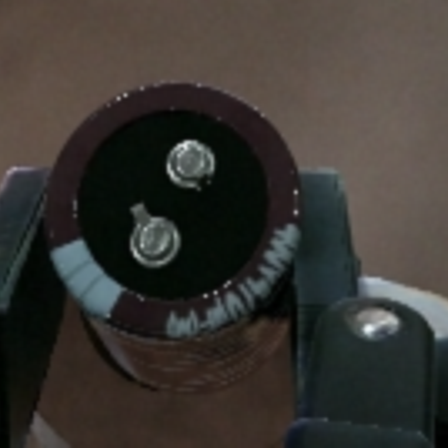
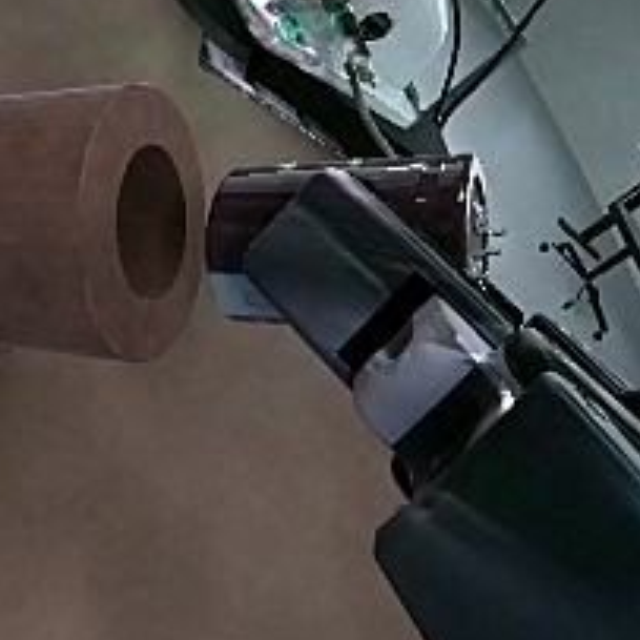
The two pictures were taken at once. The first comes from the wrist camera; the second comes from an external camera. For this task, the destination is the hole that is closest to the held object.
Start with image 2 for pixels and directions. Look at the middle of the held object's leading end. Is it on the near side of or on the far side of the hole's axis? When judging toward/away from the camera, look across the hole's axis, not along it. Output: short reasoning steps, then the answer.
Image 2: leading end at [242, 244], hole at [154, 222]
Image 1: leading end at [194, 288], hole at [176, 289]
Let g be the gap along the axis, d the offset away from image 2's camera, and s the offset downward in image 2
s ≈ 4.2 mm
In image 2 it looks 16.8 mm out along the axis: 0.9 g + 0.44 d - 0.01 s = 16.8
In image 1 it looks 2.5 mm across the axis (right is positive): 0.93 d + 0.37 s = 2.5
Solving: g = 18.2 mm, d = 1.0 mm
=> Far side
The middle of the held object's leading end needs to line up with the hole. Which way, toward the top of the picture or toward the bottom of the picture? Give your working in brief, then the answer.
Leading end at [242, 244], hole at [154, 222]
Gap along the axis ≈ 18.3 mm
Pushed straight in, it lands at [156, 243]
Its miss has a component of 20.8 px toward the bottom of the picture
Scale that way ≈ 4.91 px/mm
Offset = 20.8 / 4.91 = 4.2 mm
=> Up
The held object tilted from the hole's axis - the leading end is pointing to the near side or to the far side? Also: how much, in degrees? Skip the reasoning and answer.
Far side, 9°
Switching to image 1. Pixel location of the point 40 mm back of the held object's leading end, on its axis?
[175, 213]
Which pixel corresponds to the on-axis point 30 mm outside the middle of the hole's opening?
[193, 238]
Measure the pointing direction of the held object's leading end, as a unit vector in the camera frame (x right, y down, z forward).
[0.03, 0.50, 0.86]
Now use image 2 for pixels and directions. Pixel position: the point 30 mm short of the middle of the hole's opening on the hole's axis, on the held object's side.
[299, 221]
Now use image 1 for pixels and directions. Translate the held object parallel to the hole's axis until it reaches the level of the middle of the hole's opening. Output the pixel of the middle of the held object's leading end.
[183, 315]
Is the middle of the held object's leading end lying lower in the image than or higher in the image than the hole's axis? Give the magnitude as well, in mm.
Lower, 4.2 mm
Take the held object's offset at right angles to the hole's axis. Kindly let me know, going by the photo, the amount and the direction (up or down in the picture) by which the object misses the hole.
Down, 4.2 mm
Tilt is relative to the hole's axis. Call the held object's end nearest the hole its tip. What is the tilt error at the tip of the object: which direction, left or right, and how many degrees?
Right, 8°
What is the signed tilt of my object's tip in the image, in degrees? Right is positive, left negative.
8°
